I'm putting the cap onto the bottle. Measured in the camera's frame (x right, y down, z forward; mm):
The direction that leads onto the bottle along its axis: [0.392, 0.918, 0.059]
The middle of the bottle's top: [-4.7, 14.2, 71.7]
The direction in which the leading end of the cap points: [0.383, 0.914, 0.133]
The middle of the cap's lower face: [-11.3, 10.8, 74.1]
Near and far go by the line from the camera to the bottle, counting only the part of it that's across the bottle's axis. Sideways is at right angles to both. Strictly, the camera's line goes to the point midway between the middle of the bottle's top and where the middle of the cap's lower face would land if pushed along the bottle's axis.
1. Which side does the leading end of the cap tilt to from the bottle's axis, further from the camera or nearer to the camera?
Further
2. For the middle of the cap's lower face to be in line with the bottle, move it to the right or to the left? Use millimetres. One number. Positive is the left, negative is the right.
-4.2
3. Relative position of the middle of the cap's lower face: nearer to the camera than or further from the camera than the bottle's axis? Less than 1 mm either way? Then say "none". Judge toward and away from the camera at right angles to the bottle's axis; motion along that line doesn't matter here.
Further
